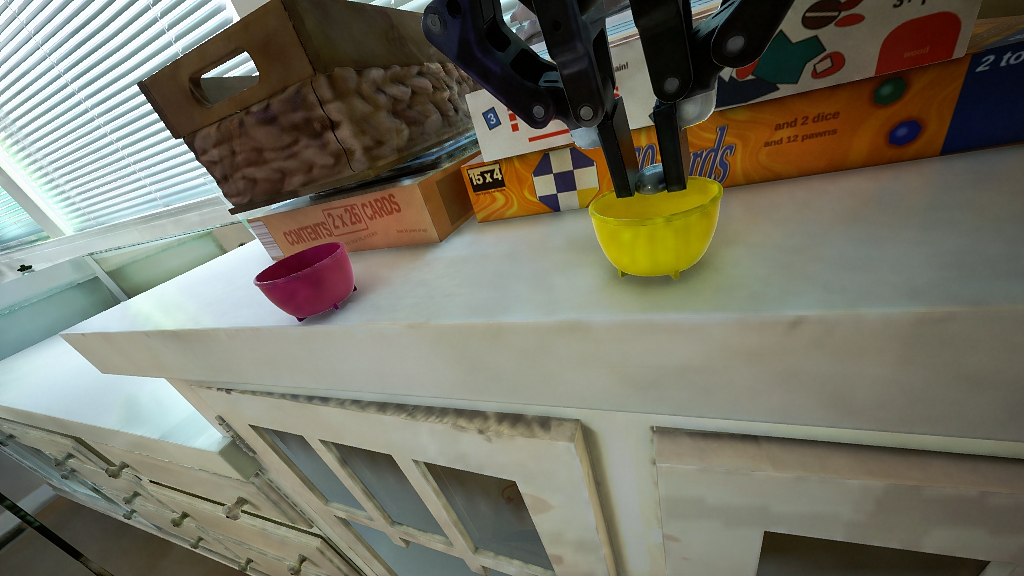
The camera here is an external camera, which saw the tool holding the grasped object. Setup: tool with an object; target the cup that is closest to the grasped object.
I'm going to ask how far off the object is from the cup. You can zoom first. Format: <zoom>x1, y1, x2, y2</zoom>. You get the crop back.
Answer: <zoom>550, 50, 800, 300</zoom>
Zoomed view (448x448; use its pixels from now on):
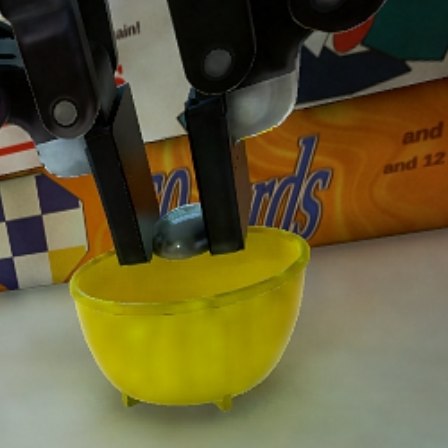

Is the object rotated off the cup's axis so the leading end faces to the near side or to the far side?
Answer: Far side

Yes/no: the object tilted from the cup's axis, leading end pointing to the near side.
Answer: No

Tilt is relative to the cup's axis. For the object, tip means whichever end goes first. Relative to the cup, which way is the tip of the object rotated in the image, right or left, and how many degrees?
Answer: Right, 7 degrees

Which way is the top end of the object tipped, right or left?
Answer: It's tipped left.

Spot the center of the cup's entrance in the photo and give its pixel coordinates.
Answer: [180, 262]

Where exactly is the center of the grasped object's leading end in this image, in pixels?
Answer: [189, 242]

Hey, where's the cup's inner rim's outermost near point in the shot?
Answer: [182, 301]

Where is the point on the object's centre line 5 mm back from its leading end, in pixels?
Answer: [185, 226]

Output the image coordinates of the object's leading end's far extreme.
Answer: [186, 224]

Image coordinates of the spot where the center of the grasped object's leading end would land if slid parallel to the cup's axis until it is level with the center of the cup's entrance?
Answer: [190, 261]

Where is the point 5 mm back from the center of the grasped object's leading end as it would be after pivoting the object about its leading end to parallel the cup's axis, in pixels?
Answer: [188, 223]

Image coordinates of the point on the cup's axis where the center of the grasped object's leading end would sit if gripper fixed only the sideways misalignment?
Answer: [179, 243]

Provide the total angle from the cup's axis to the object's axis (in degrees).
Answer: 19°
